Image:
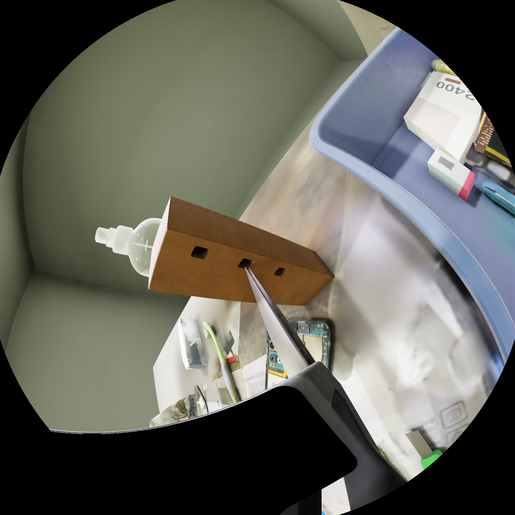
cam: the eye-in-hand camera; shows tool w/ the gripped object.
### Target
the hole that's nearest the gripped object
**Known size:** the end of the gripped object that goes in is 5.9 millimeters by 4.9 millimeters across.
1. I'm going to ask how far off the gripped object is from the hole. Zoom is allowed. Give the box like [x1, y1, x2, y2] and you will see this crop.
[200, 230, 300, 330]
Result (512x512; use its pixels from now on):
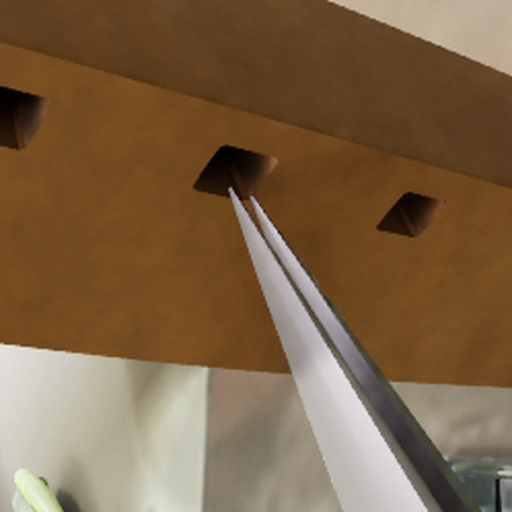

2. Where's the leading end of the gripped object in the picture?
(241, 192)

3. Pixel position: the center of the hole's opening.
(235, 173)

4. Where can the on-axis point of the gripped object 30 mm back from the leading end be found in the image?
(370, 439)

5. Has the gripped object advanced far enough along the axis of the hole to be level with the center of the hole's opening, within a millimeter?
yes

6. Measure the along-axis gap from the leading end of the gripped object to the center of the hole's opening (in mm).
0.2 mm

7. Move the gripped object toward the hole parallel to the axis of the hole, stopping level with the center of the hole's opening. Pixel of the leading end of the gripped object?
(241, 191)

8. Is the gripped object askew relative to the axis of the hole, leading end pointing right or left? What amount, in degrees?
left, 3°

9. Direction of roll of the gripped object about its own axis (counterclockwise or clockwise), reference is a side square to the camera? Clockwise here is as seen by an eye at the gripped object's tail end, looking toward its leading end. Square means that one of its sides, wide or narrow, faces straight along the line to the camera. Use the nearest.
counterclockwise

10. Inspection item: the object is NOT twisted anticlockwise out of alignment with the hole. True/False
True

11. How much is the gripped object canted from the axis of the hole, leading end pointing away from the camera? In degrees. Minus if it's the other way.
1

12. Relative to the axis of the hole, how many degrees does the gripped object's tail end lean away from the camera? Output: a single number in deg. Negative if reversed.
-1

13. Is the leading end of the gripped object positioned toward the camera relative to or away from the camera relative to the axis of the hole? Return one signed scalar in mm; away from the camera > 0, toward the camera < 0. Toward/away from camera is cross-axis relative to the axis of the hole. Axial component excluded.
2.7

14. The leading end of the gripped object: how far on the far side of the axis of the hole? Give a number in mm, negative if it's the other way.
2.7

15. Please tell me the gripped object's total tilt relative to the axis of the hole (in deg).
3°
